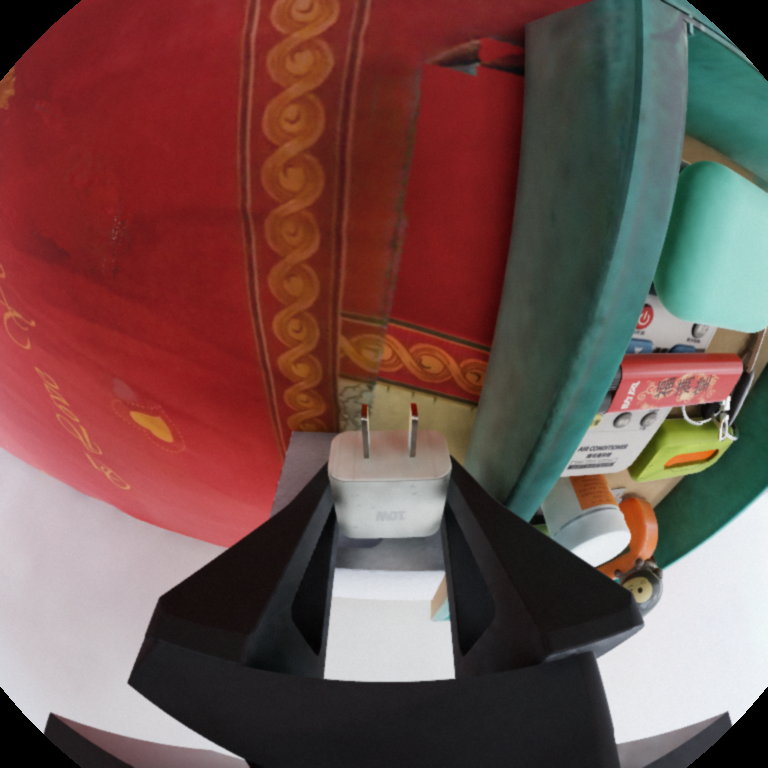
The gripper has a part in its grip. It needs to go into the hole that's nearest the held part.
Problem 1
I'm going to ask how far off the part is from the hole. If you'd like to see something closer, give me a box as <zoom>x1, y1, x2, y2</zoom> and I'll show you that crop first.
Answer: <zoom>220, 340, 520, 640</zoom>
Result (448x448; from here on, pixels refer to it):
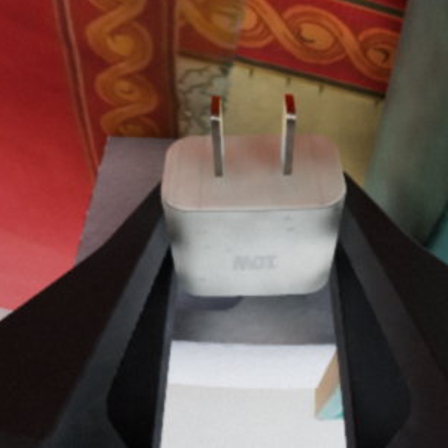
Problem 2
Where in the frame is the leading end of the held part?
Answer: (252, 260)
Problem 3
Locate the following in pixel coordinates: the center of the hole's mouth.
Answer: (173, 267)
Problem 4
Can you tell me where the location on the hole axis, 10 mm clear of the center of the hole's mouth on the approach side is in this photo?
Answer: (167, 249)
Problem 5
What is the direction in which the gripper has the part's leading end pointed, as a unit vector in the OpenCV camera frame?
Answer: [0.01, 0.84, 0.54]
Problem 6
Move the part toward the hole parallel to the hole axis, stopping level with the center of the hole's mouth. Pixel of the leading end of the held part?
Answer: (253, 270)
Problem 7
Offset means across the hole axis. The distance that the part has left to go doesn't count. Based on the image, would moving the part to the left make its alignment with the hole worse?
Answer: No
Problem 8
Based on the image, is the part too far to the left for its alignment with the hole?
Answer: No
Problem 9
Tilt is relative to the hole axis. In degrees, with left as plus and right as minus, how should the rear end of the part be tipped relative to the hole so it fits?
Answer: +2.2°
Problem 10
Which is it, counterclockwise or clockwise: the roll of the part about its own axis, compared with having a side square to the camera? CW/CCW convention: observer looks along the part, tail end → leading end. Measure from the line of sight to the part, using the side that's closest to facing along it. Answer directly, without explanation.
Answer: Counterclockwise
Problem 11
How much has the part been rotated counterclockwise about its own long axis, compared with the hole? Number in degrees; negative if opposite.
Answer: +3.4
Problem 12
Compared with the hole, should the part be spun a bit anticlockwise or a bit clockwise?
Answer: clockwise
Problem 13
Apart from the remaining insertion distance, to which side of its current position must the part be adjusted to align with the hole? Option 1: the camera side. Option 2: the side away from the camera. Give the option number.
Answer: 2
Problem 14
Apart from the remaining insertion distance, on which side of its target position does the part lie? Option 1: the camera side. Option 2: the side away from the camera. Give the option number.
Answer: 1
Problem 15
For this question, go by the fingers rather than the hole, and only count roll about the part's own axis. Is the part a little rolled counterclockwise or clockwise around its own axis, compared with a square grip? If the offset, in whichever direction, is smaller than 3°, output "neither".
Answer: neither
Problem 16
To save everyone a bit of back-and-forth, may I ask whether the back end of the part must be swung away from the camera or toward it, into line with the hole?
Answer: Toward
